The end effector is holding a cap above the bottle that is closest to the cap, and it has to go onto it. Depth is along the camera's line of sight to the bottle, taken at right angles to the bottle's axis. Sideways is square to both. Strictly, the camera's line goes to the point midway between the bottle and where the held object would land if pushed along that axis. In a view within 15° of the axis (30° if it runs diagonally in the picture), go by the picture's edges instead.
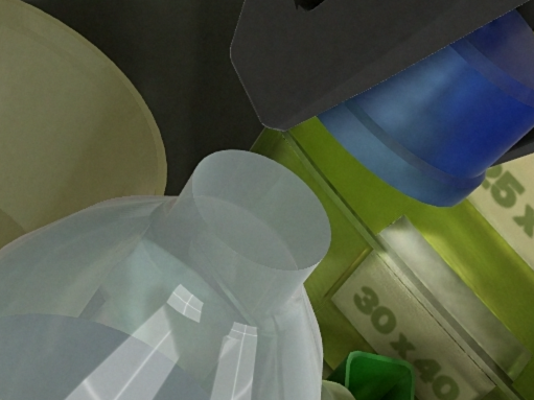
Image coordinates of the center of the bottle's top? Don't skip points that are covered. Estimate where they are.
[263, 208]
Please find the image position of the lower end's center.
[376, 109]
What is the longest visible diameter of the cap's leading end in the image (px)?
252
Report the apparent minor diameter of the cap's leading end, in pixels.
91
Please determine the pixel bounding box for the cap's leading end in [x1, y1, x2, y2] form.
[278, 15, 466, 207]
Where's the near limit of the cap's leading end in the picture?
[351, 154]
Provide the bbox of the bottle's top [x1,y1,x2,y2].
[191, 150, 331, 270]
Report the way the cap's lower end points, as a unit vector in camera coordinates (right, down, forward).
[-0.63, 0.57, 0.52]
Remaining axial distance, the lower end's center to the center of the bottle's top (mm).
33.4 mm
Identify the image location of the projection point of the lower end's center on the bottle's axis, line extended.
[365, 62]
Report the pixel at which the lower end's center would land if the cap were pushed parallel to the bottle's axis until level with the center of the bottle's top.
[270, 253]
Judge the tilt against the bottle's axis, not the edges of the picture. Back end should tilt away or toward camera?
toward
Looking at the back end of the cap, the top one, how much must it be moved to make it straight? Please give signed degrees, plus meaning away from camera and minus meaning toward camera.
-10°
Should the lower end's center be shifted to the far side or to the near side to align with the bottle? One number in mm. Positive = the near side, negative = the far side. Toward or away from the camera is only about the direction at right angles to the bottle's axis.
-8.5
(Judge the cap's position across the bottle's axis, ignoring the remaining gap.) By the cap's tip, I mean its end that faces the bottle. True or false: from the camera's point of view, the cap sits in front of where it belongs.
True
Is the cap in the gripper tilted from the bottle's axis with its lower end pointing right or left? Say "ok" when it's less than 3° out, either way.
Left
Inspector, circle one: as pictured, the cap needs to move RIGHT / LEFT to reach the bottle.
Left
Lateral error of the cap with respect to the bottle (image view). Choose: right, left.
Right
